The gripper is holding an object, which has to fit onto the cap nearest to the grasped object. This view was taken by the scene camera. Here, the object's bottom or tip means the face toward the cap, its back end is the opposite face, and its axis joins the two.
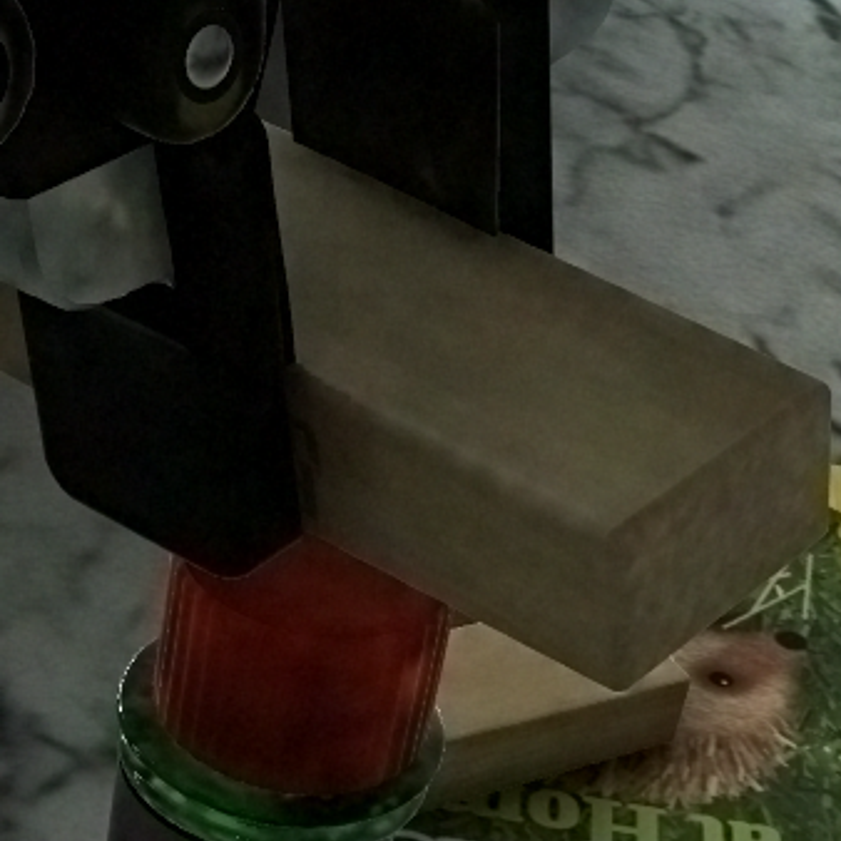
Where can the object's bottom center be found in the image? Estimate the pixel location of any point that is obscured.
(348, 432)
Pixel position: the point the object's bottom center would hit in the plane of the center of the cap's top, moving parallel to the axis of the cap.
(323, 552)
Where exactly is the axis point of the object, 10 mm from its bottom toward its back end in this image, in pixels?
(341, 326)
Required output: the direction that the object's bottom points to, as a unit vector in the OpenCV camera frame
[-0.08, 0.77, 0.64]
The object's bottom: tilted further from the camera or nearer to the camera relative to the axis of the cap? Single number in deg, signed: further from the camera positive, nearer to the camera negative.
3
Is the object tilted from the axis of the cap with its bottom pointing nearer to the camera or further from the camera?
further
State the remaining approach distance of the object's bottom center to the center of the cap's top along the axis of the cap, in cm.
1.19 cm
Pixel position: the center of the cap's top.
(318, 549)
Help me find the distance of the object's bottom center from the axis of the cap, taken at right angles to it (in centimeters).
0.05
